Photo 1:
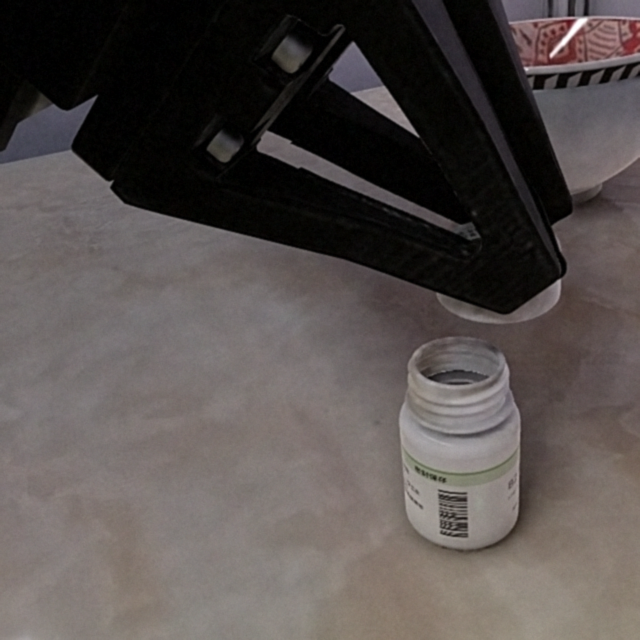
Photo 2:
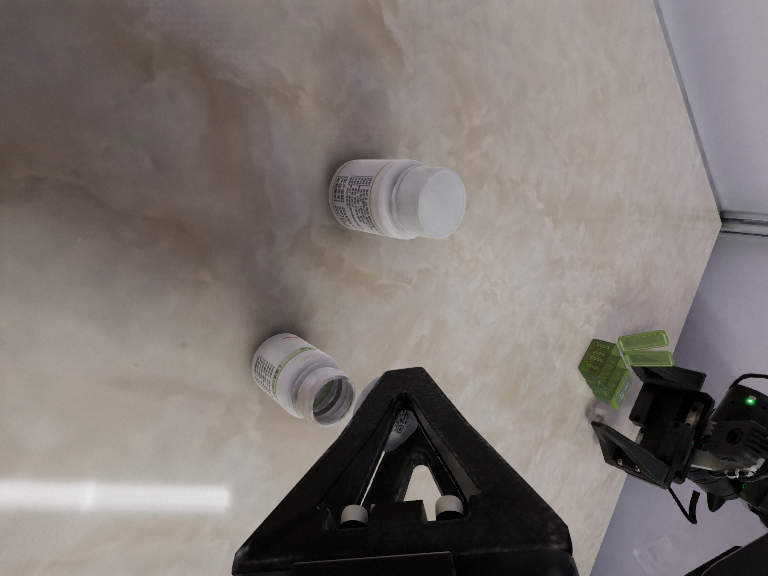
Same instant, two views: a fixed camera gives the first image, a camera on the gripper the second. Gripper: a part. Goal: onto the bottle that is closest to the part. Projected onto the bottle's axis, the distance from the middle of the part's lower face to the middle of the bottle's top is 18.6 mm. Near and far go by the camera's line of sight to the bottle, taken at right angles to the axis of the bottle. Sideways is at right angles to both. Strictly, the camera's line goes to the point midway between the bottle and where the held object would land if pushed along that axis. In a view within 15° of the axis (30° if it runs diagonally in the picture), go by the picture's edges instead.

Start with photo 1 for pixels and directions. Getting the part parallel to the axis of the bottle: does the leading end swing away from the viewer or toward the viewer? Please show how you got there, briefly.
If it were straight, the part would be seen about 62° from end-on
It's seen about 58° from end-on
Its back end leans 62 - 58 = 4° toward the viewer, so its leading end points away from the viewer
Final answer: toward

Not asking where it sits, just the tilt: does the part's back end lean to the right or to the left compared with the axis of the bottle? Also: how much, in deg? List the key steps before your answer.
Leading end at x=497, y=290
10 mm back along its center line: x=497, y=250
If it were straight, that would be at x=497, y=248
The difference has a component of 0.5 px to the right
At about 4.87 px/mm, that's 0.5 / 4.87 = 0.1 mm
Its back end leans asin(0.1 / 10) = 1° that way, so its leading end points to the left
Final answer: 1° right

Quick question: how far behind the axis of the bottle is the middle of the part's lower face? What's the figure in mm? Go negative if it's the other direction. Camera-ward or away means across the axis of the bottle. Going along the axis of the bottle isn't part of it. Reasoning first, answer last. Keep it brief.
Photo 1: leading end at x=497, y=290, bottle at x=456, y=360
Photo 2: leading end at x=378, y=405, bottle at x=333, y=402
Let g be the gap along the axis, d the offset away from photo 1's camera, and s the offset to the right in photo 1
s ≈ 9.1 mm
In photo 1 it looks 15.1 mm out along the axis: 0.84 g + 0.55 d - 0.02 s = 15.1
In photo 2 it looks 14.7 mm out along the axis: 0.69 g - 0.71 d + 0.17 s = 14.7
Solving: g = 18.5 mm, d = -0.5 mm
Final answer: -0.5

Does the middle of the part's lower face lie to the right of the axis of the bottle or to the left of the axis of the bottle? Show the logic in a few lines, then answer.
Leading end at x=497, y=290, bottle at x=456, y=360
Gap along the axis ≈ 18.6 mm
Pushed straight on, it lands at x=496, y=361
Its miss has a component of 40.1 px to the right
Scale that way ≈ 4.4 px/mm
Offset = 40.1 / 4.4 = 9.1 mm
Final answer: right
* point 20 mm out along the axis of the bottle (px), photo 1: x=454, y=284
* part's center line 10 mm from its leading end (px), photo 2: x=397, y=418
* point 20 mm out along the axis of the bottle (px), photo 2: x=363, y=424
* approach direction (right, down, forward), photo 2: [-0.64, -0.22, 0.74]
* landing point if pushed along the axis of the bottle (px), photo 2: x=350, y=386

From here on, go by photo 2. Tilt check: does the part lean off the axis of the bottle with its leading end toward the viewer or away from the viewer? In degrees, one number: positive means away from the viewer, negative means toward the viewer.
-4

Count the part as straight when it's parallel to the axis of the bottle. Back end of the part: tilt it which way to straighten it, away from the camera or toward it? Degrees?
Toward the camera, 4°
